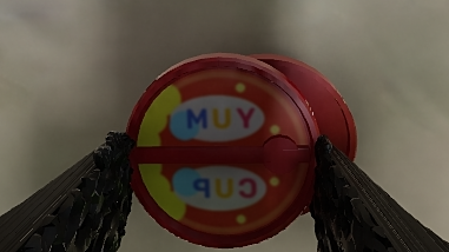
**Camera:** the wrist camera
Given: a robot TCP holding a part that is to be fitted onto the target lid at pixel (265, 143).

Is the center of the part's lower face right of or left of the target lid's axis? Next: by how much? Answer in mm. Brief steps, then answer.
Leading end at (223, 146), target lid at (265, 143)
Gap along the axis ≈ 6.9 mm
Pushed straight on, it lands at (224, 131)
Its miss has a component of 40.6 px left
Scale that way ≈ 3.58 px/mm
Offset = 40.6 / 3.58 = 11.3 mm
So: Left, 11.3 mm
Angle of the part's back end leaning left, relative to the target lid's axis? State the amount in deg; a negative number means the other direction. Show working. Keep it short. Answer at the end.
Leading end at (223, 146)
10 mm back along its center line: (219, 170)
If it were straight, that would be at (219, 173)
The difference has a component of 0.2 px right
At about 4.29 px/mm, that's 0.2 / 4.29 = 0.0 mm
Its back end leans asin(0.0 / 10) = 0° that way
So: 0
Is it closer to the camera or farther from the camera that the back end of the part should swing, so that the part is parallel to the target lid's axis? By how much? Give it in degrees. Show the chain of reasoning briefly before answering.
If it were straight, the part would be seen about 35° from end-on
It's seen about 30° from end-on
Its back end leans 35 - 30 = 5° closer to the camera, so its leading end points farther from the camera
So: Farther, 5°
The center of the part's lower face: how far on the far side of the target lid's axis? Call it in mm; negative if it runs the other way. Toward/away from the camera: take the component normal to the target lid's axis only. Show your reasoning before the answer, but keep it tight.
Leading end at (223, 146), target lid at (265, 143)
Gap along the axis ≈ 6.9 mm
Pushed straight on, it lands at (224, 131)
Its miss has a component of 10.2 px closer to the camera
Scale that way ≈ 3.26 px/mm
Offset = 10.2 / 3.26 = 3.1 mm
So: -3.1
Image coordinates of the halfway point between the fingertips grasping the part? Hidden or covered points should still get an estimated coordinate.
(222, 155)
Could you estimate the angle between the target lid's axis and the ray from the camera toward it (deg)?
34°
